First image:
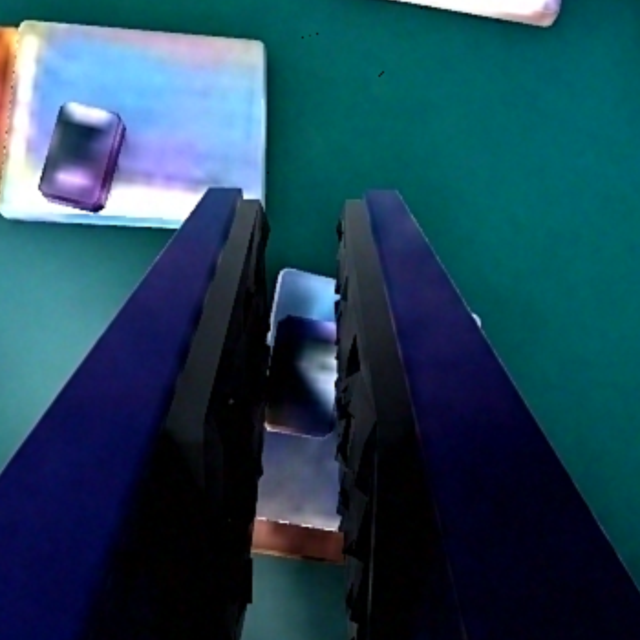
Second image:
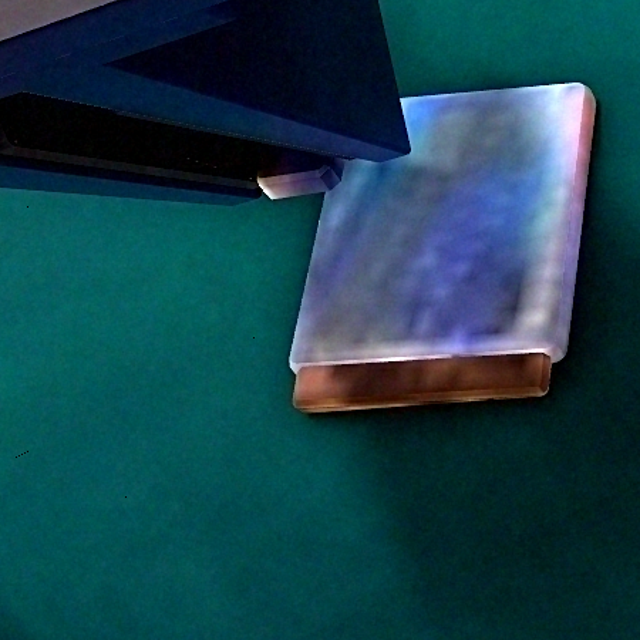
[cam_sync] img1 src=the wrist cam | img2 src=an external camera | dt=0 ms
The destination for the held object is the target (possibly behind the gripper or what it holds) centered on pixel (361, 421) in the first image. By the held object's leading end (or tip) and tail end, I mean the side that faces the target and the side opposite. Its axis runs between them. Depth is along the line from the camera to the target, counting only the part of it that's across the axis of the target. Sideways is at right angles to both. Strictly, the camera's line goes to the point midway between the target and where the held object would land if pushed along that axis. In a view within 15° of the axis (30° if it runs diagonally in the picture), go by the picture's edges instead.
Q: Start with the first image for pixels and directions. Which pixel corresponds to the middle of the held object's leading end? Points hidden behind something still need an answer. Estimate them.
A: (305, 378)
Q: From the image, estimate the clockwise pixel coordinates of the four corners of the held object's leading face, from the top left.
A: (280, 317), (350, 329), (331, 441), (259, 428)
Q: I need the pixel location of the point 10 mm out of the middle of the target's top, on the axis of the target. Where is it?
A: (370, 416)
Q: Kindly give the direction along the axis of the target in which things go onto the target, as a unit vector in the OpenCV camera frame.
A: [-0.07, 0.11, 0.99]
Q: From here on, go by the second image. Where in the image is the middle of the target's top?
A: (435, 230)
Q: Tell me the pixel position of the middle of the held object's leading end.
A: (313, 140)
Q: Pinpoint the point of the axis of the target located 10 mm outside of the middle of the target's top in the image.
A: (400, 173)
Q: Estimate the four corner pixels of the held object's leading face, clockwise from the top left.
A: (289, 94), (363, 81), (339, 189), (263, 200)
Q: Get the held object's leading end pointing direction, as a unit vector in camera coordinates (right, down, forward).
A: [0.43, 0.47, 0.77]
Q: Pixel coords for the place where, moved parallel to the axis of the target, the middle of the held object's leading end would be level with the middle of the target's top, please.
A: (363, 215)
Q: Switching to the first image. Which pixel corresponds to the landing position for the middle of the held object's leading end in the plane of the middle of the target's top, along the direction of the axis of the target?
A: (301, 389)
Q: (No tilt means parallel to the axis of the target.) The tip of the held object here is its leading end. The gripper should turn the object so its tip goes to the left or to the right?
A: So the tip goes to the left.
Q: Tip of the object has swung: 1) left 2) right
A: 2
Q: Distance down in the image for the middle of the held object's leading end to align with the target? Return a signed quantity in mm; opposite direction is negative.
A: 4.3
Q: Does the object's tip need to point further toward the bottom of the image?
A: No
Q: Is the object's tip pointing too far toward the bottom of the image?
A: Yes
